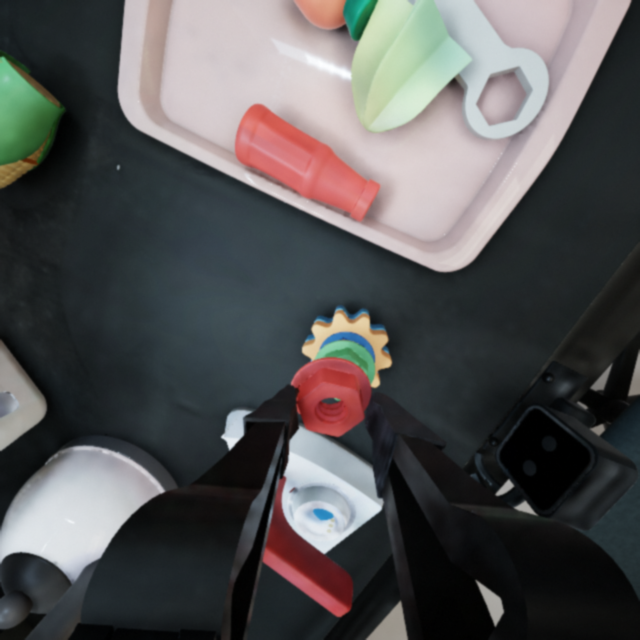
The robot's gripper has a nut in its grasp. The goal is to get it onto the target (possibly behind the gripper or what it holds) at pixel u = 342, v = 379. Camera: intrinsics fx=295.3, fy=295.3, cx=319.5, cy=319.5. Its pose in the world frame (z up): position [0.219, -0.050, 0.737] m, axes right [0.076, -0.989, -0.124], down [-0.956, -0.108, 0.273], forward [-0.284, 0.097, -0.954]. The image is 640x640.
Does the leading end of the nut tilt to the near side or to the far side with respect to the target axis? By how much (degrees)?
Near side, 6.8°
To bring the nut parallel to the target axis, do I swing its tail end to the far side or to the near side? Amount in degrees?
Near side, 6.8°
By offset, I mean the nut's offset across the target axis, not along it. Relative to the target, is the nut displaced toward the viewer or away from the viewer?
Toward the viewer
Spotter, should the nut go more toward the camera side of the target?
No
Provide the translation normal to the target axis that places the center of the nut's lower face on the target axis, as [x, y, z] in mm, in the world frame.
[-7.1, -4.7, 0.0]
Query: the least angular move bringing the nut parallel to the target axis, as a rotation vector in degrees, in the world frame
[-7, 7, 0]
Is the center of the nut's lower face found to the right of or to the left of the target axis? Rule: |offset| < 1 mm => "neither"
Left
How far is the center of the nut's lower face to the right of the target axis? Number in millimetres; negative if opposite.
-5
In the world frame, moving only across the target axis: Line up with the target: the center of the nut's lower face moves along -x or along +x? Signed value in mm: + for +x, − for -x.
-7
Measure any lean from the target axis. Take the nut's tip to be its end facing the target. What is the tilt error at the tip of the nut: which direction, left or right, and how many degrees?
Left, 7.5°
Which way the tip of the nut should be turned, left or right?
It should be turned to the right.
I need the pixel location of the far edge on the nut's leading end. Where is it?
(325, 422)
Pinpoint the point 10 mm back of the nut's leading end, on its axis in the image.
(331, 406)
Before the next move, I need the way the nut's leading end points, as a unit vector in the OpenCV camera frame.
[0.01, -0.40, 0.92]
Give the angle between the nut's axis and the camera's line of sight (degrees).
37.1°
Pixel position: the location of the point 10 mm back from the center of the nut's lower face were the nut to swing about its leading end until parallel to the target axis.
(328, 404)
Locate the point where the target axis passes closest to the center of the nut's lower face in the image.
(339, 407)
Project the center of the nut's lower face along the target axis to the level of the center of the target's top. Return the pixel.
(335, 365)
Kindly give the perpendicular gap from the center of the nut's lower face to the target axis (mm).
9 mm
